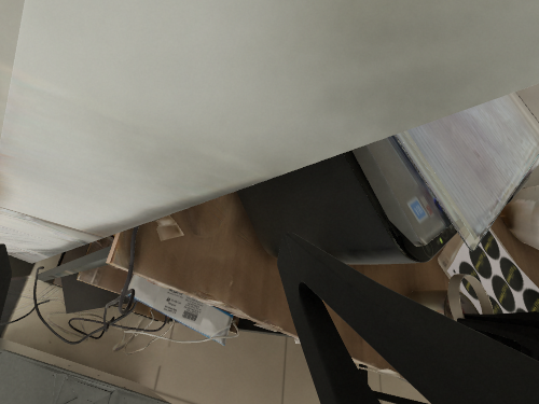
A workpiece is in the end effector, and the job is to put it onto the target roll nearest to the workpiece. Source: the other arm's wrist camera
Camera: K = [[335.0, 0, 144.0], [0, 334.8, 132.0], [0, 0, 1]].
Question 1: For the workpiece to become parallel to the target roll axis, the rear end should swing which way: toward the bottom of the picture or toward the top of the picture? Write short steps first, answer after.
Leading end at (466, 306)
10 mm back along its center line: (475, 307)
If it were straight, that would be at (474, 306)
The difference has a component of 0.7 px toward the bottom of the picture
At about 0.85 px/mm, that's 0.7 / 0.85 = 0.8 mm
Its rear end leans asin(0.8 / 10) = 5° that way, so its leading end points toward the top of the picture
Final answer: up

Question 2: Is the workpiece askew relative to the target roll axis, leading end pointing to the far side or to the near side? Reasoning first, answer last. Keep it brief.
If it were straight, the workpiece would be seen about 64° from end-on
It's seen about 66° from end-on
Its rear end leans 66 - 64 = 2° to the far side, so its leading end points to the near side
Final answer: near side

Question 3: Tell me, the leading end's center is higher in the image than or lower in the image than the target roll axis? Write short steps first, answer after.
Leading end at (466, 306), target roll at (466, 325)
Gap along the axis ≈ 5.0 mm
Pushed straight on, it lands at (461, 306)
Its miss has a component of 20.2 px toward the top of the picture
Scale that way ≈ 0.85 px/mm
Offset = 20.2 / 0.85 = 23.8 mm
Final answer: higher

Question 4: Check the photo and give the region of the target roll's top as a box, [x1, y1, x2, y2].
[444, 289, 488, 363]

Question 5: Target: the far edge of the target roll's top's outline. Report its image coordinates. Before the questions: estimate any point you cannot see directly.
(485, 326)

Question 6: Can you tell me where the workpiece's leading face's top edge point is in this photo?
(458, 273)

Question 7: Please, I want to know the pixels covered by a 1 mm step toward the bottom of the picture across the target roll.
0.9

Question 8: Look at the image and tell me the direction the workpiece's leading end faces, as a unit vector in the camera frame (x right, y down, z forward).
[-0.43, 0.30, 0.85]

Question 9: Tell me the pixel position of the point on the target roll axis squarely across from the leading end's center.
(470, 325)
